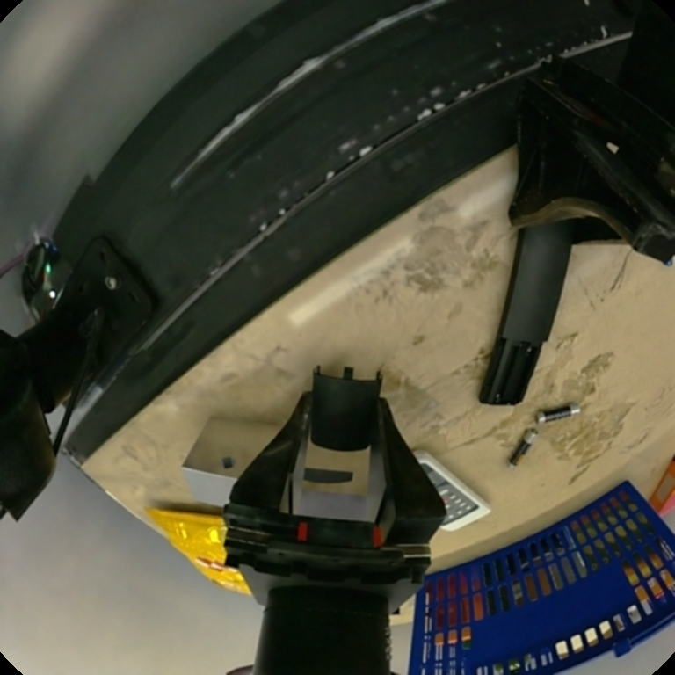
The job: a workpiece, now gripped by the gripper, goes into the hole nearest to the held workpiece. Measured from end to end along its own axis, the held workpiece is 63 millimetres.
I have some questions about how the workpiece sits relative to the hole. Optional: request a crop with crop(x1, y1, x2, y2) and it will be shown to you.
crop(230, 300, 420, 490)
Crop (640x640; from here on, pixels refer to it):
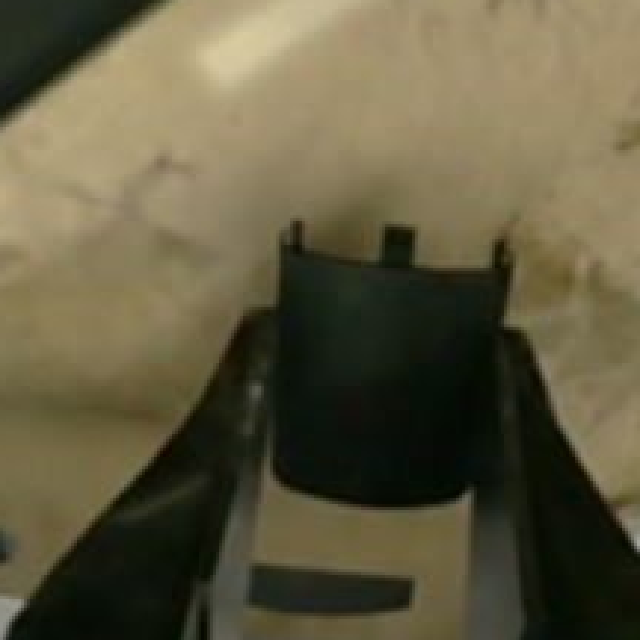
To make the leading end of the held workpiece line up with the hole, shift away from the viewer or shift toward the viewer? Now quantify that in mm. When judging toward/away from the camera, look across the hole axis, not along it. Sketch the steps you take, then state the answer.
Leading end at (367, 497), hole at (306, 591)
Gap along the axis ≈ 20.4 mm
Pushed straight in, it lands at (361, 565)
Its miss has a component of 29.8 px away from the viewer
Scale that way ≈ 3.72 px/mm
Offset = 29.8 / 3.72 = 8.0 mm
Answer: Toward, 8.0 mm
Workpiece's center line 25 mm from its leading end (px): (379, 401)
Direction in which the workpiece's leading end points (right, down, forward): [-0.08, 0.89, 0.45]
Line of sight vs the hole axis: 39 degrees
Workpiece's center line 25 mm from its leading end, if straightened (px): (376, 399)
